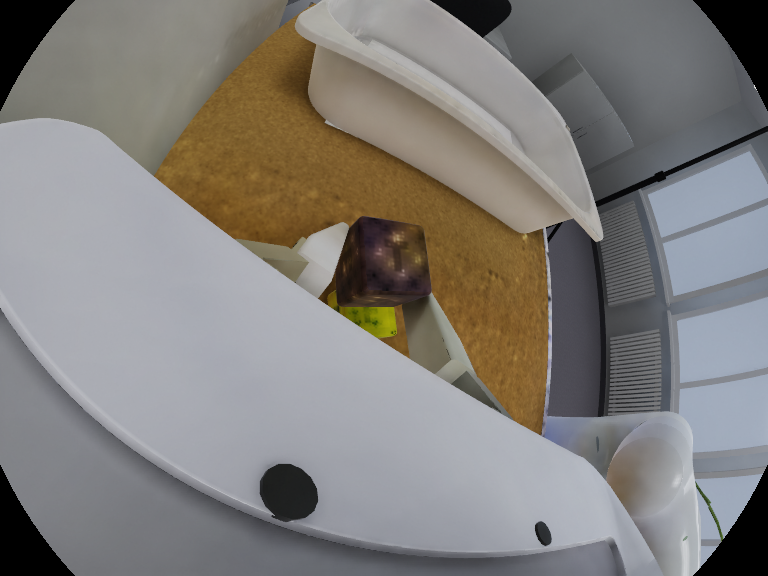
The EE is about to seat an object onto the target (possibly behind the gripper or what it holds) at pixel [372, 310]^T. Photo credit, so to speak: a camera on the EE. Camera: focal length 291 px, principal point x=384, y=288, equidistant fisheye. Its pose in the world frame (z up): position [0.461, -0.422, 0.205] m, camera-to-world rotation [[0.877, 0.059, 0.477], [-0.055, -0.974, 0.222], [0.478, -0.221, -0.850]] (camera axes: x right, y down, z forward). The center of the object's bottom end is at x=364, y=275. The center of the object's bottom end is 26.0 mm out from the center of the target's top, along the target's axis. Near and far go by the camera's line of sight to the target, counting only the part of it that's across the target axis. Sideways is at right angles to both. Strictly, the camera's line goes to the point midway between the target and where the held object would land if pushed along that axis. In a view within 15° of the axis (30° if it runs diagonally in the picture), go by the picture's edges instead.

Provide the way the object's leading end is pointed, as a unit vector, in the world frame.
[0.00, 0.00, -1.00]
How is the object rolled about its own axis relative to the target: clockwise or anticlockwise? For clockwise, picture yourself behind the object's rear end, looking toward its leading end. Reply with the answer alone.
clockwise
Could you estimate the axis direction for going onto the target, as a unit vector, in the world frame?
[0.00, 0.00, -1.00]
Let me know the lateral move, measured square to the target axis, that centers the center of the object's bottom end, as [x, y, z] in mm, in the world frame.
[16.7, -15.0, 0.0]
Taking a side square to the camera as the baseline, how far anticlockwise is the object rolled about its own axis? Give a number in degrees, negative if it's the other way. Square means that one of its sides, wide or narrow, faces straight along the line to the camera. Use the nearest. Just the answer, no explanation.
-31.1
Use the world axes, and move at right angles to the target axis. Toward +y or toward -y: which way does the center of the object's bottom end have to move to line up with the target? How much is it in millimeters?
15 mm -y
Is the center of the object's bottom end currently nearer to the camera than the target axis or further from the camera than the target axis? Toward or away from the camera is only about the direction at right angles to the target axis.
nearer
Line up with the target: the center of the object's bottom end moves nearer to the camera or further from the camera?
further
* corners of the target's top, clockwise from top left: x=344, y=283, x=391, y=283, x=398, y=334, x=349, y=339
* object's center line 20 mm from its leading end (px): x=381, y=265
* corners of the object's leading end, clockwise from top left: x=333, y=242, x=389, y=248, x=394, y=307, x=335, y=307
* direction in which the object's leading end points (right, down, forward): [-0.48, 0.22, 0.85]
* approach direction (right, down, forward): [-0.48, 0.22, 0.85]
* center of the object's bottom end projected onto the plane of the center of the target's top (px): x=347, y=286
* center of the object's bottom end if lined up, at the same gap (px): x=392, y=303
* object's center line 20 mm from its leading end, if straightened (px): x=381, y=265
